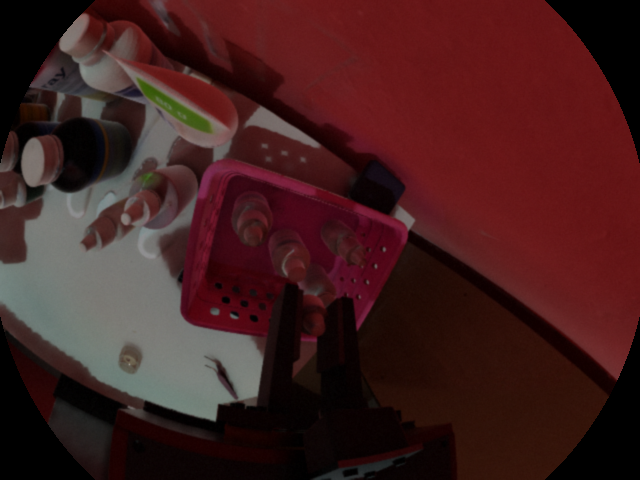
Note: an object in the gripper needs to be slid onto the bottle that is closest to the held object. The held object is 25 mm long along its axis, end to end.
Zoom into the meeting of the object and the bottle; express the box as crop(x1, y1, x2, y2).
crop(230, 240, 360, 370)
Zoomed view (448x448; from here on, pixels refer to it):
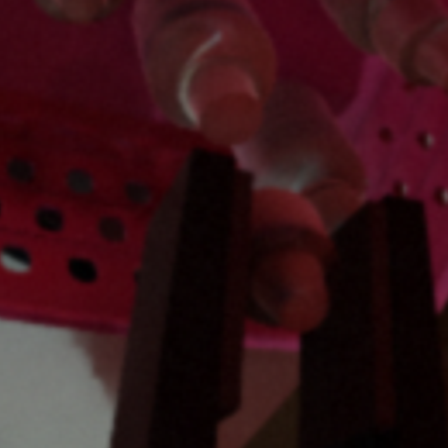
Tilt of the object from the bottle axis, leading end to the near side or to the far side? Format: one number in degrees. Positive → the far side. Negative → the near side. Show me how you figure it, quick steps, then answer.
If it were straight, the object would be seen about 43° from end-on
It's seen about 27° from end-on
Its rear end leans 43 - 27 = 16° to the near side, so its leading end points to the far side
=> 16
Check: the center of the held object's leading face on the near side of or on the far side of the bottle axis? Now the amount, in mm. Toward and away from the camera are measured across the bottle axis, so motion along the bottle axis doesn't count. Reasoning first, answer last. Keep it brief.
Leading end at (265, 239), bottle at (231, 119)
Gap along the axis ≈ 34.2 mm
Pushed straight on, it lands at (223, 133)
Its miss has a component of 9.9 px to the far side
Scale that way ≈ 4.05 px/mm
Offset = 9.9 / 4.05 = 2.4 mm
=> far side, 2.4 mm
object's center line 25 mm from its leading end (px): (302, 310)
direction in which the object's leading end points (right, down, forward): [-0.26, -0.12, 0.96]
